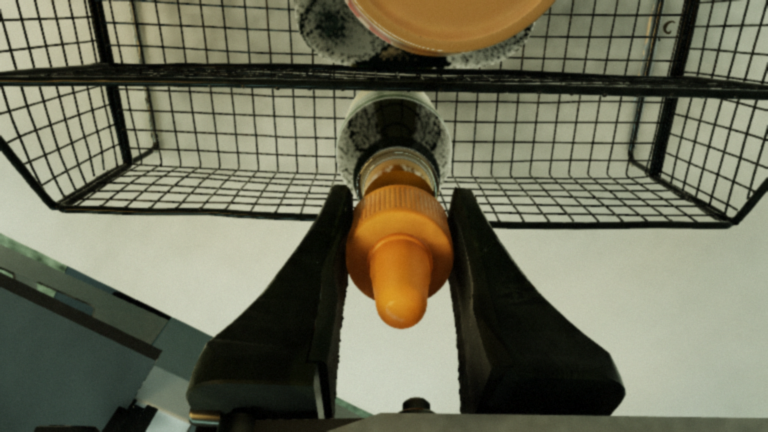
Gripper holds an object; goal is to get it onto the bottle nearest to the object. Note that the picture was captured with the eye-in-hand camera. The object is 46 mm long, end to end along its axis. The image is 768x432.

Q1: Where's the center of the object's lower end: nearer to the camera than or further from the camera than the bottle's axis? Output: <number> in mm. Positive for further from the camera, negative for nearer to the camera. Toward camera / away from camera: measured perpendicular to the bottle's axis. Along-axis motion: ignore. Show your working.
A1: Leading end at [398, 232], bottle at [398, 206]
Gap along the axis ≈ 18.7 mm
Pushed straight on, it lands at [396, 210]
Its miss has a component of 4.1 px further from the camera
Scale that way ≈ 2.69 px/mm
Offset = 4.1 / 2.69 = 1.5 mm
Final answer: +1.5
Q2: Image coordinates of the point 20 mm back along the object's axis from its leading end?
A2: [400, 262]
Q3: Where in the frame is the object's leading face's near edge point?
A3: [394, 184]
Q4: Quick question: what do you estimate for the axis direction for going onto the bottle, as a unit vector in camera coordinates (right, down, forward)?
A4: [-0.01, -0.38, 0.93]
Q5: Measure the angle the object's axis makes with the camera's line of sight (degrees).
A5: 24
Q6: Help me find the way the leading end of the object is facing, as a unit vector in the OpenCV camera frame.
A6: [0.01, -0.38, 0.93]
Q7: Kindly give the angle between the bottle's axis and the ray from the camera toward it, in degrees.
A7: 21
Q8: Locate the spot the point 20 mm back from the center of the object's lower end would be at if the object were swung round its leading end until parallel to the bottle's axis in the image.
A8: [401, 262]
